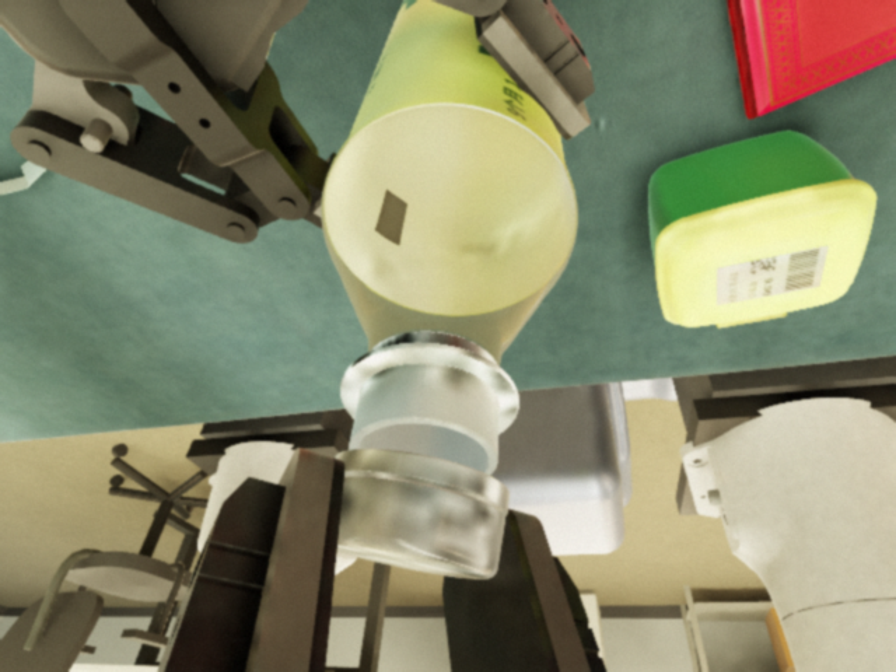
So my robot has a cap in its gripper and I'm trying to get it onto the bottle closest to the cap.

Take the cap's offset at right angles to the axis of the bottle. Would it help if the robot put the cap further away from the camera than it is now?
Yes
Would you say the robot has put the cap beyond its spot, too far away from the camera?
No
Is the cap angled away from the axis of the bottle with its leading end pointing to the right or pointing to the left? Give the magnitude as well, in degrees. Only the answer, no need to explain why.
6° right
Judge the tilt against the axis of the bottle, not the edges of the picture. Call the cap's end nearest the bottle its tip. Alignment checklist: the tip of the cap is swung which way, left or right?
right
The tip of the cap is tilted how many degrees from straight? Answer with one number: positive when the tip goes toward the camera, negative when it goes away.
+12°
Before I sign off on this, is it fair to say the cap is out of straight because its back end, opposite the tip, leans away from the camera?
Yes
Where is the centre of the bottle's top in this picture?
(423, 459)
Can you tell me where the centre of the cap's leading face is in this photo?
(421, 477)
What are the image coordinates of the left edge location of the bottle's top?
(347, 452)
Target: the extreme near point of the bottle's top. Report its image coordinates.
(427, 420)
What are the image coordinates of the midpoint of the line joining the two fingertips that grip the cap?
(399, 554)
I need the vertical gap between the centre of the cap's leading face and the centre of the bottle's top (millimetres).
4.0
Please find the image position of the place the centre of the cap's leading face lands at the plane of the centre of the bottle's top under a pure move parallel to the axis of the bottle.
(423, 454)
